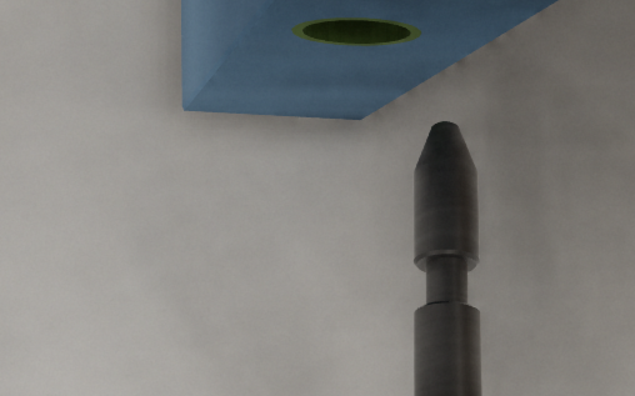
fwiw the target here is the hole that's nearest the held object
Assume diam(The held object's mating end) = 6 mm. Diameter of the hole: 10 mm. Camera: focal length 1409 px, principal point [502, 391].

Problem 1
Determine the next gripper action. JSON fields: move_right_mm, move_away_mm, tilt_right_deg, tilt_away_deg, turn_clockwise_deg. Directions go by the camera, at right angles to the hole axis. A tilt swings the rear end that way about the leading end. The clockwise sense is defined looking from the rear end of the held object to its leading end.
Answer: {"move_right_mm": -8.2, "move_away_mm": 0.9, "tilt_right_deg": 0, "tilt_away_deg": 18, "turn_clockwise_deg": 0}
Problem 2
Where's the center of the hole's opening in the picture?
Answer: [356, 32]
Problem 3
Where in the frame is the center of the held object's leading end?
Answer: [445, 125]
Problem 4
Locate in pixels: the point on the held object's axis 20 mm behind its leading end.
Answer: [447, 330]
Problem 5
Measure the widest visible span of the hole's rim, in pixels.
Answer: 108 px
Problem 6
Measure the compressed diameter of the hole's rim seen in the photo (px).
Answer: 23 px
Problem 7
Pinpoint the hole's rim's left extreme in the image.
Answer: [302, 31]
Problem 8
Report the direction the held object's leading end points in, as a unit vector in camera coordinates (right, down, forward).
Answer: [-0.02, -0.96, 0.27]
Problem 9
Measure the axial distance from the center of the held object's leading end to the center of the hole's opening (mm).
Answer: 9 mm
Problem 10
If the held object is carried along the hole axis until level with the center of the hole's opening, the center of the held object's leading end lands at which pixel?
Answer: [445, 31]
